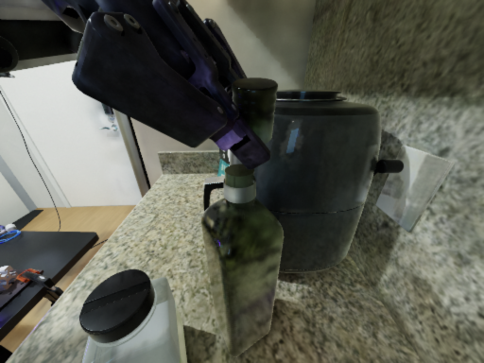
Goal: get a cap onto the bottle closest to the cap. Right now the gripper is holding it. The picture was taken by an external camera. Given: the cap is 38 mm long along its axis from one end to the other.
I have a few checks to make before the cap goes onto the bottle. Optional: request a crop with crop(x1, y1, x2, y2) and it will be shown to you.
crop(160, 30, 330, 200)
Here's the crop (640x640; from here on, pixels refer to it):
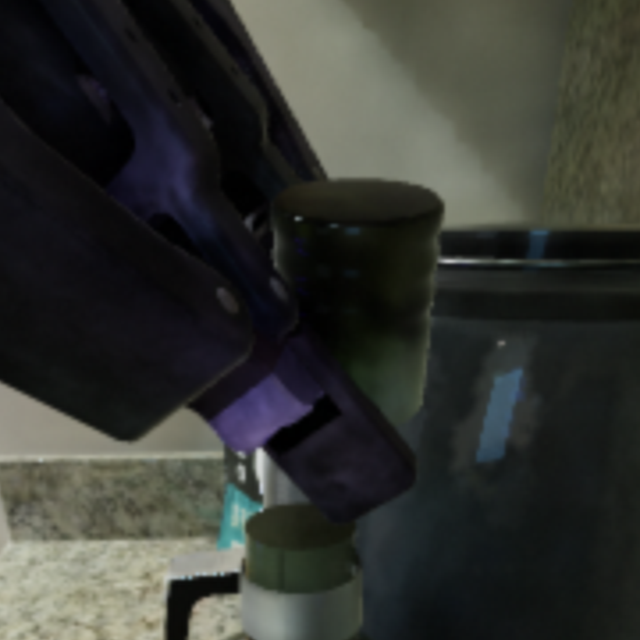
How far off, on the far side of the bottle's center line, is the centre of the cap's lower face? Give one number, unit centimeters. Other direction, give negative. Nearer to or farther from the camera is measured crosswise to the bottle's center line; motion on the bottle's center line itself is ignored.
-0.25
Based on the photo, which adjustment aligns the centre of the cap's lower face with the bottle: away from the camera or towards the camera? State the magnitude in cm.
0.25 cm away
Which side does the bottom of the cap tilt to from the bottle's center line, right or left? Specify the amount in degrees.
0 degrees
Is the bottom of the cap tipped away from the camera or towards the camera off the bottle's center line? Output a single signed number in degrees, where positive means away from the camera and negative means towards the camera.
14
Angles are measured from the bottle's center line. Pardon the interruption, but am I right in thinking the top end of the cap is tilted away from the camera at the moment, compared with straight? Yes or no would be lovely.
No
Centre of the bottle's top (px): [300, 524]
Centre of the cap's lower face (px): [350, 395]
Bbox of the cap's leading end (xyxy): [279, 364, 422, 432]
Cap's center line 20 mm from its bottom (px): [353, 301]
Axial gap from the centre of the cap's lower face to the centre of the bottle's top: 3.15 cm
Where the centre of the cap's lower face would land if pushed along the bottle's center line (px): [347, 529]
